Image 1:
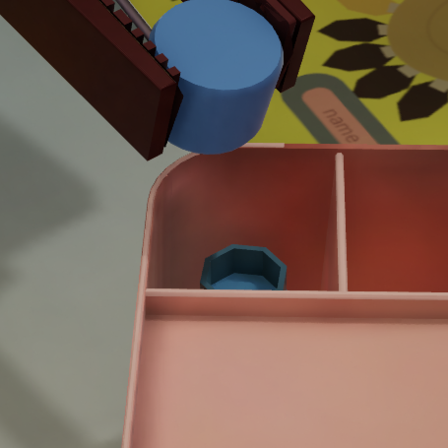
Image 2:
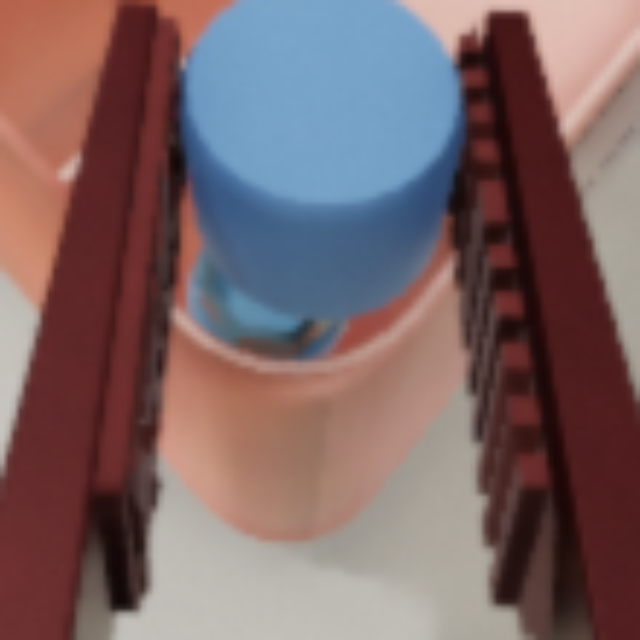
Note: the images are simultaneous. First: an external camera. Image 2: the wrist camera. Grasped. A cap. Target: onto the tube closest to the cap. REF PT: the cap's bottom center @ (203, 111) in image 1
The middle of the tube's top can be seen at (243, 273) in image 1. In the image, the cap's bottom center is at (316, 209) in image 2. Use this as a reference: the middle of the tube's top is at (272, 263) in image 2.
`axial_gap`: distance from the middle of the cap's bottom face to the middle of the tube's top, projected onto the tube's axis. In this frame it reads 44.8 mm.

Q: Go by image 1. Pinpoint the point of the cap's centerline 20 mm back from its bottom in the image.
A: (217, 46)
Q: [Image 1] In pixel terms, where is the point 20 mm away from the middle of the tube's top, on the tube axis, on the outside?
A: (244, 210)
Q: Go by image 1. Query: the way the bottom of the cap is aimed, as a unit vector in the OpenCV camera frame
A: [-0.12, 0.60, 0.79]
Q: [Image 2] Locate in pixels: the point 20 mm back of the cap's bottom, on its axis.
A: (321, 87)
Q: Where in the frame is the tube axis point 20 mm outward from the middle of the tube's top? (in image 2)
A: (274, 208)
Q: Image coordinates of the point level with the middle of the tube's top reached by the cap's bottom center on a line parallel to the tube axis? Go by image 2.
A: (302, 336)
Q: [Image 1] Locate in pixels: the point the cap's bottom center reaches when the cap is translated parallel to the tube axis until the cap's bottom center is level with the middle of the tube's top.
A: (204, 260)
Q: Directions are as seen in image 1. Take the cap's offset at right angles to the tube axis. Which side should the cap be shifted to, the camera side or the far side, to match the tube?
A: The camera side, 4.4 mm.
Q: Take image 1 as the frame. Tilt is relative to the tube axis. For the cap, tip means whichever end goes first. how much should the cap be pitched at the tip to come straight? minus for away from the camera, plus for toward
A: +9°
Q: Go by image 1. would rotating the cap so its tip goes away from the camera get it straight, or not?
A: no
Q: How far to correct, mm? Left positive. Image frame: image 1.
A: -9.1 mm
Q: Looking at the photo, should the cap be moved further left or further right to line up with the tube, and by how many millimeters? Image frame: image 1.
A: Further right, 9.1 mm
